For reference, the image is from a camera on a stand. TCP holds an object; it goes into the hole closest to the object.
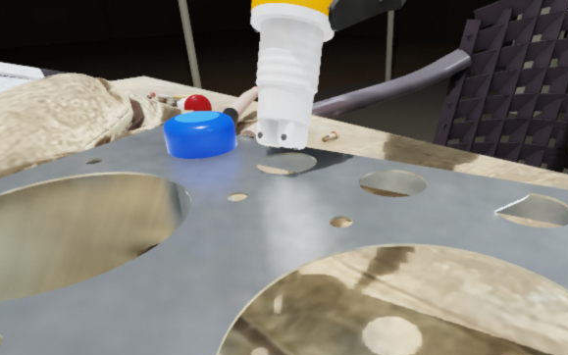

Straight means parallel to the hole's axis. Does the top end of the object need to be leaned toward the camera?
Yes
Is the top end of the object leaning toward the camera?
No
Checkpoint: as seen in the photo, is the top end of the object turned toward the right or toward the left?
right
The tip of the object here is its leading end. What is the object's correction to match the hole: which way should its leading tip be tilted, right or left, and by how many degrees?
Right, 11 degrees
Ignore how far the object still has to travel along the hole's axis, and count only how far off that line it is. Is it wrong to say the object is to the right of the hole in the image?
Yes
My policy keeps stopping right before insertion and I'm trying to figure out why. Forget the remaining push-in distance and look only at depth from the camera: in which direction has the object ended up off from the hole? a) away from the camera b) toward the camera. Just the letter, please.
b
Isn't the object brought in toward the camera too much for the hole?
Yes
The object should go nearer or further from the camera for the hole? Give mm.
Further, 6.2 mm.
